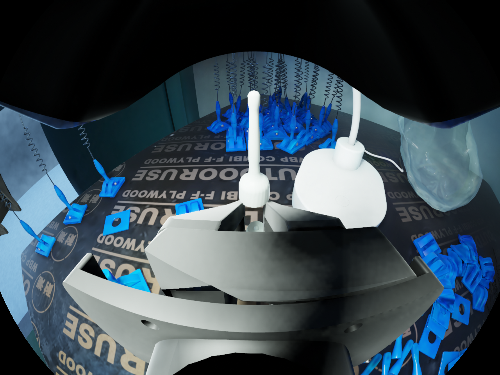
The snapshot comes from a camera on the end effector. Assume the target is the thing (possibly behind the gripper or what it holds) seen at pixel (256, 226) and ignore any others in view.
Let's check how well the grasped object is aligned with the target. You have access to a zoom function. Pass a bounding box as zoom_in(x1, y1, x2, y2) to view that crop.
zoom_in(200, 150, 300, 250)
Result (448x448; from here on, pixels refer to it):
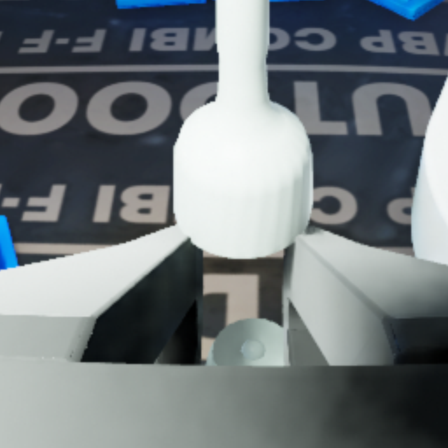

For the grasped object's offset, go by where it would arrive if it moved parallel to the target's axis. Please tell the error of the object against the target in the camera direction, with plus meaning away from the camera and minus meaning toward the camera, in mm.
-2 mm

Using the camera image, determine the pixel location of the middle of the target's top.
[253, 344]

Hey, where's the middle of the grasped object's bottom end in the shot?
[242, 208]

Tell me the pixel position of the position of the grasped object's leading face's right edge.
[311, 208]

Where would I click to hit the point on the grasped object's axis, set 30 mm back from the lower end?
[242, 12]

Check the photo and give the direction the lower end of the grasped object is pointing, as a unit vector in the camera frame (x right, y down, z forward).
[0.01, 0.74, 0.68]

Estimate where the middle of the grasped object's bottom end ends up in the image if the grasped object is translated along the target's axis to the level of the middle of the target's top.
[242, 354]

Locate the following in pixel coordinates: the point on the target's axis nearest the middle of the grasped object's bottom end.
[255, 197]

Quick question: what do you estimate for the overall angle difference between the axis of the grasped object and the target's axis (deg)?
0°
